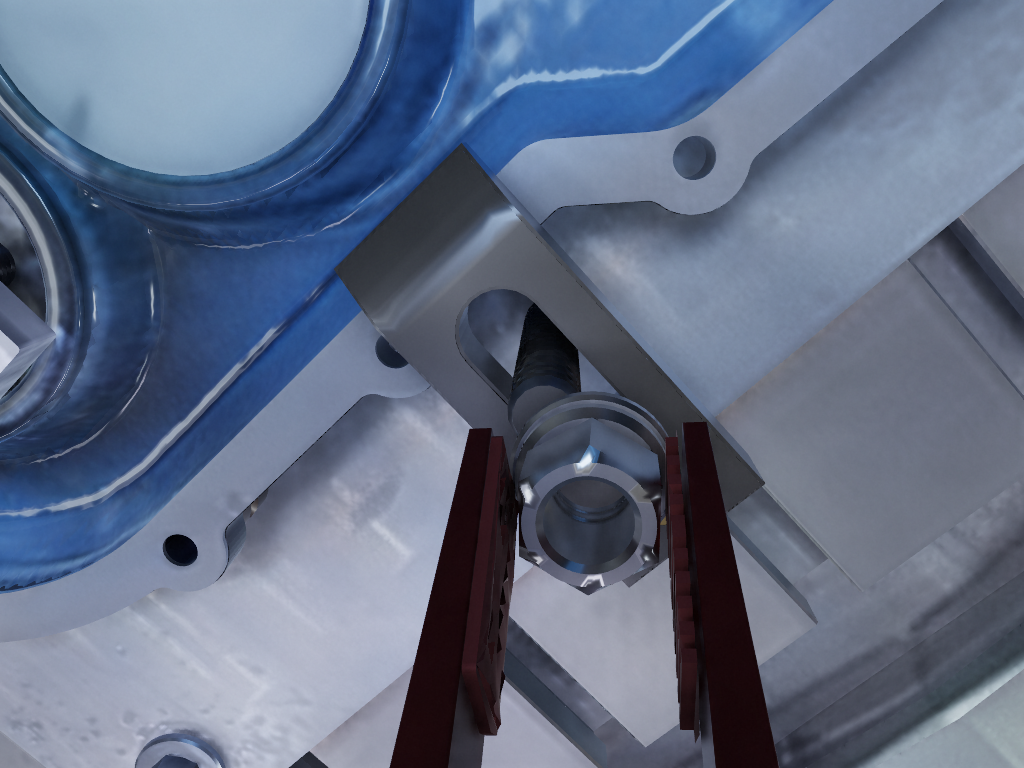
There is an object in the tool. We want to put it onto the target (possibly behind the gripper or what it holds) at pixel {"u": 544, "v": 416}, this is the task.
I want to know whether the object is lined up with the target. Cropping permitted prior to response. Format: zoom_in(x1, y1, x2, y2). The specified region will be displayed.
zoom_in(440, 330, 700, 590)
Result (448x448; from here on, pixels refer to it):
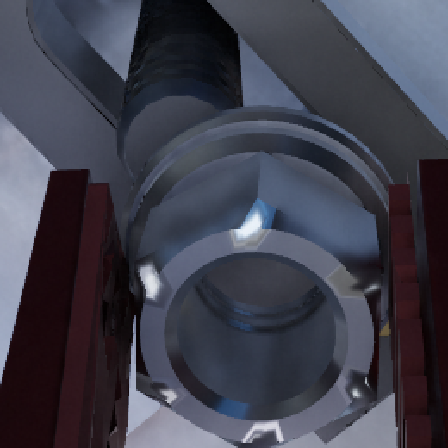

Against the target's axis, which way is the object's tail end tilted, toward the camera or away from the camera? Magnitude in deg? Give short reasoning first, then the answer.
Leading end at (263, 243)
20 mm back along its center line: (257, 316)
If it were straight, that would be at (270, 321)
The difference has a component of 4.8 px toward the camera
At about 9.29 px/mm, that's 4.8 / 9.29 = 0.5 mm
Its tail end leans asin(0.5 / 20) = 1° that way, so its leading end points away from the camera
=> Toward, 1 degree

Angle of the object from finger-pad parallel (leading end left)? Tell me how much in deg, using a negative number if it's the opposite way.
0

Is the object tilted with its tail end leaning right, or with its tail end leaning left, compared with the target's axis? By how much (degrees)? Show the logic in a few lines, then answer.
Leading end at (263, 243)
20 mm back along its center line: (257, 316)
If it were straight, that would be at (270, 321)
The difference has a component of 12.8 px left
At about 10.2 px/mm, that's 12.8 / 10.2 = 1.3 mm
Its tail end leans asin(1.3 / 20) = 4° that way, so its leading end points right
=> Left, 4 degrees

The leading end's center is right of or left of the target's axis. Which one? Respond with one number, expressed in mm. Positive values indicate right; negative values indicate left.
9.0

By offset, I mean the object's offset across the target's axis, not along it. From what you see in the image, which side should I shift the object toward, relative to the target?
The left

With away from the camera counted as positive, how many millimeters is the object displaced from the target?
10.4 mm

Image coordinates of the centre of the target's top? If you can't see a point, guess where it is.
(180, 149)

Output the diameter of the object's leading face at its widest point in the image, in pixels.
288 px

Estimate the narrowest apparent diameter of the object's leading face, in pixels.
267 px

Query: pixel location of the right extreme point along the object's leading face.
(408, 244)

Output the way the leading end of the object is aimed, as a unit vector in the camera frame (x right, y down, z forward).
[0.12, -0.26, 0.96]

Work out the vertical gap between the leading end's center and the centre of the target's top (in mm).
2.8 mm

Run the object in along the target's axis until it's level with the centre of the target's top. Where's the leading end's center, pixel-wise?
(262, 234)
